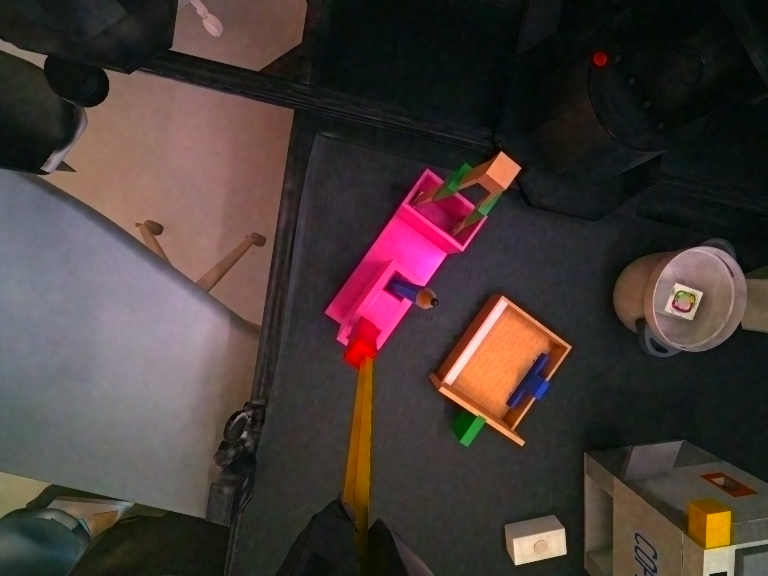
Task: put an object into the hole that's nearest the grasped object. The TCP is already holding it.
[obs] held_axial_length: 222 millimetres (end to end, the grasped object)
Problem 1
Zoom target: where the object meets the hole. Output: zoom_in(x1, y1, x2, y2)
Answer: zoom_in(300, 280, 400, 380)
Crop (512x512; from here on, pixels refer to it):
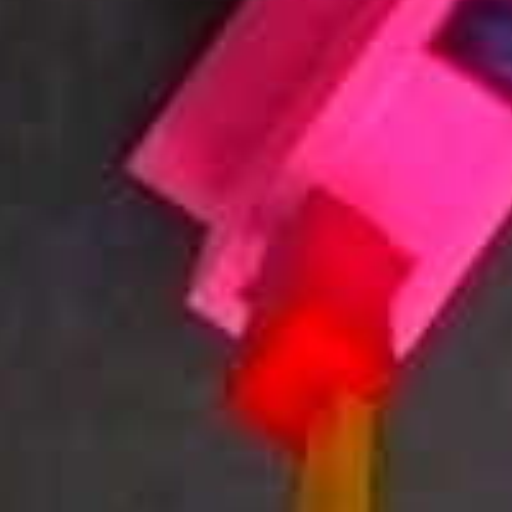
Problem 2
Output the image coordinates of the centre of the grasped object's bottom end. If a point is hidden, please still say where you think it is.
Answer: (327, 244)
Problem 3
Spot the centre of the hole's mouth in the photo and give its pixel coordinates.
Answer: (327, 276)
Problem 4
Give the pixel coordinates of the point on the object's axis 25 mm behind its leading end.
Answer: (320, 294)
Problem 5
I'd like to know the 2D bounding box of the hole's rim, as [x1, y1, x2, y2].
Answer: [235, 185, 419, 365]
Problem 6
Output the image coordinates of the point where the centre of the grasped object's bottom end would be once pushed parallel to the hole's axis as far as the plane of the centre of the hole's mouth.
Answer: (327, 238)
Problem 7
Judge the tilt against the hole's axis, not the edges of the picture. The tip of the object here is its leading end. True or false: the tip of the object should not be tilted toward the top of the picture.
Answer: True
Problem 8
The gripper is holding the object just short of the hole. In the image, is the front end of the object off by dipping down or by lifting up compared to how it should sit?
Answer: up
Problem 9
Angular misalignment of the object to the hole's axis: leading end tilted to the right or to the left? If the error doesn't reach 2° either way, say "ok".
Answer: Right
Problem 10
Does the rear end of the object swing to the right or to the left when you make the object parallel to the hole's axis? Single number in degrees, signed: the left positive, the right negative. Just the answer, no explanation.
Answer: -3
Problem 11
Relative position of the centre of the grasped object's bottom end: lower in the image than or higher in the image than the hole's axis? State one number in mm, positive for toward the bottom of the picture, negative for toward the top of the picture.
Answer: -6.3
